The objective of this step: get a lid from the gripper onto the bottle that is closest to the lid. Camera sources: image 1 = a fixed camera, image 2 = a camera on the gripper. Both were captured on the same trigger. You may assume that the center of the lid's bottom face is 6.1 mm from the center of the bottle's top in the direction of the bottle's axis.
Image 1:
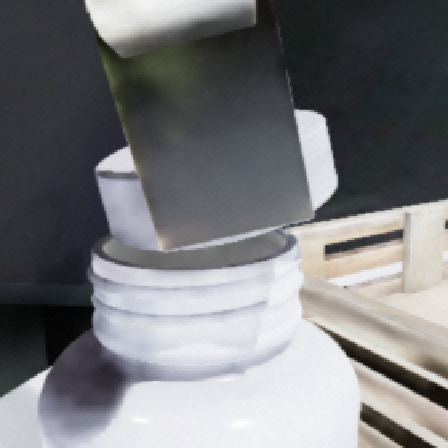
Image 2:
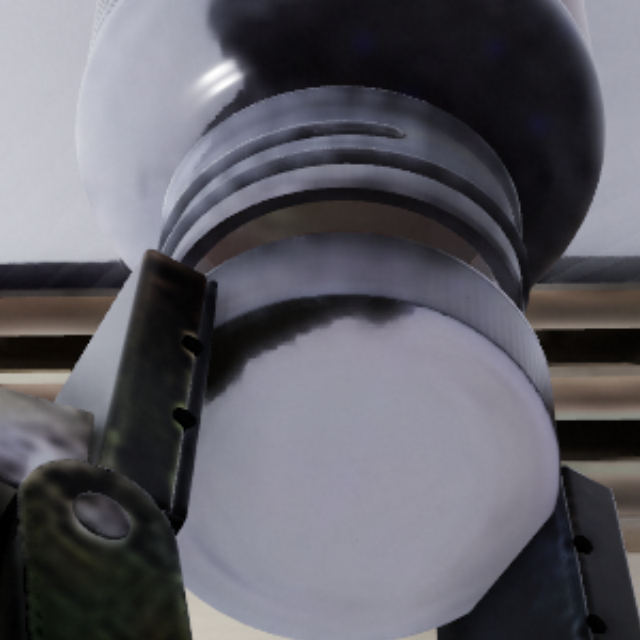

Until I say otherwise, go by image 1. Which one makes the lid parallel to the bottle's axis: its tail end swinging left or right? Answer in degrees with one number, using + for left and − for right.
-11.3
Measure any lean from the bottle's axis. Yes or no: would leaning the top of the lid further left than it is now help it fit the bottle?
no
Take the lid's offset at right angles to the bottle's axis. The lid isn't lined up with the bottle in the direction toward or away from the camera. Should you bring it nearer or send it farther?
Nearer
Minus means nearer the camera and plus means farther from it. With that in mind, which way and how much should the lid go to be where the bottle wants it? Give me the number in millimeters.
-2.9 mm
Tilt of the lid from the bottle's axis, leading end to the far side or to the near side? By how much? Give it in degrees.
far side, 6.9°
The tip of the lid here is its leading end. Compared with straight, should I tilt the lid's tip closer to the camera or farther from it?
Closer to the camera.
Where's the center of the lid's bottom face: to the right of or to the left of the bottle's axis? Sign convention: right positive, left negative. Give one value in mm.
4.9
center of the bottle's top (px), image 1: x=195, y=240
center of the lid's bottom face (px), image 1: x=222, y=201
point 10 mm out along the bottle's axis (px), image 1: x=193, y=182
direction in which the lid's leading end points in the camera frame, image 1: [0.22, 0.93, 0.31]
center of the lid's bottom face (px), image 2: x=344, y=414
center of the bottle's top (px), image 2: x=342, y=326
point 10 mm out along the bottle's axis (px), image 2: x=342, y=402
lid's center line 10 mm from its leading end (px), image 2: x=343, y=474
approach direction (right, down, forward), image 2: [0.00, -0.72, 0.69]
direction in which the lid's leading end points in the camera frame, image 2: [0.01, -0.54, 0.84]
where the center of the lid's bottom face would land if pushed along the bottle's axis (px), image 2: x=343, y=368
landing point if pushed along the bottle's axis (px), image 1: x=223, y=235
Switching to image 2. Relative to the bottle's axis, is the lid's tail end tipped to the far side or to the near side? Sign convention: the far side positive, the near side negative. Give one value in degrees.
-13.2
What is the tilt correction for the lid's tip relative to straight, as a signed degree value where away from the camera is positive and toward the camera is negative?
-13.2°
